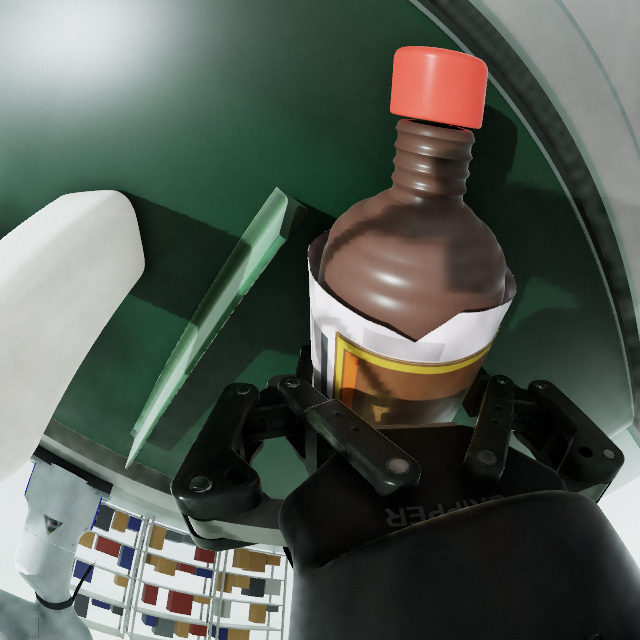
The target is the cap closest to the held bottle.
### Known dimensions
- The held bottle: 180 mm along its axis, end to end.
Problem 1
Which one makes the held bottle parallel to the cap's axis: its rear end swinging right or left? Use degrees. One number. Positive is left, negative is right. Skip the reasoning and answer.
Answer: +0.4
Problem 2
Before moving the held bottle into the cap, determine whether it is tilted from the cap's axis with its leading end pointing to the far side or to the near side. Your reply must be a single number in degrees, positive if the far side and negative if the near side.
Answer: 0.0
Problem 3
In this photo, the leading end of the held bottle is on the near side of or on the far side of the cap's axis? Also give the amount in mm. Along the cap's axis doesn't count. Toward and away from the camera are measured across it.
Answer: Unclear from this view: probably between 11.0 mm to the near side and 16.0 mm to the far side. I'd look again from closer, or from another side.
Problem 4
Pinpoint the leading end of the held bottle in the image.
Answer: (436, 124)
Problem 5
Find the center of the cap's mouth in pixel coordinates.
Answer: (435, 118)
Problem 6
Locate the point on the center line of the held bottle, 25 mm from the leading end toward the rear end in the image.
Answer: (426, 199)
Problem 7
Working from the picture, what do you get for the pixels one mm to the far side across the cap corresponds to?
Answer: 0.2
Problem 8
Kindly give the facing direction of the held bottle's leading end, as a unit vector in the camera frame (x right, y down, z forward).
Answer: [0.00, -0.76, -0.65]
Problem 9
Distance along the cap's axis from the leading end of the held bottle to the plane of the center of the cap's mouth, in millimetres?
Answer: 1.7 mm
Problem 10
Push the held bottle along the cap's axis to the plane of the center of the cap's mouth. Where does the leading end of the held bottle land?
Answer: (437, 119)
